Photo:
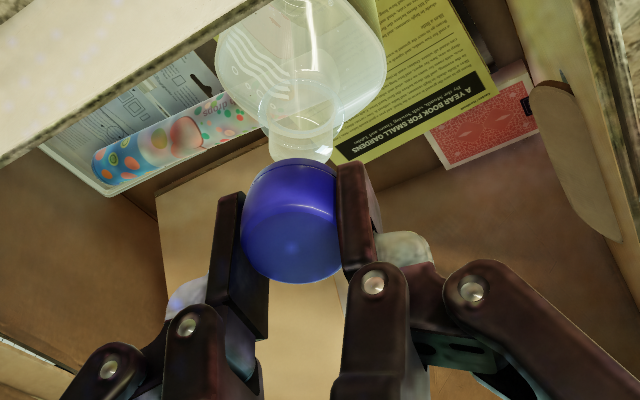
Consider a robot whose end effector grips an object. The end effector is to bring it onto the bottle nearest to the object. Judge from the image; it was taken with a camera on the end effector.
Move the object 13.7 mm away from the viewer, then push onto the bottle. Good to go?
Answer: No. Swing the object's rear end 8° away from the viewer, pivoting on its leading end. Then make that move, and guide it straight on.
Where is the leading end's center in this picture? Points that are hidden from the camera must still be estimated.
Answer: (299, 196)
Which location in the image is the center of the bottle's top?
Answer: (300, 148)
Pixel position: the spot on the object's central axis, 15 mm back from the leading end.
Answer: (297, 231)
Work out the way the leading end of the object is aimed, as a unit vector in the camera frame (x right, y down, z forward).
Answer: [0.00, -0.63, 0.78]
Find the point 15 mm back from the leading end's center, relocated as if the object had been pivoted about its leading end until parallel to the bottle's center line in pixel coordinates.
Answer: (298, 237)
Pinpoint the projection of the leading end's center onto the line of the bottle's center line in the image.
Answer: (299, 227)
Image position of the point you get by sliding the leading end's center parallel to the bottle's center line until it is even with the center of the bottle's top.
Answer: (300, 118)
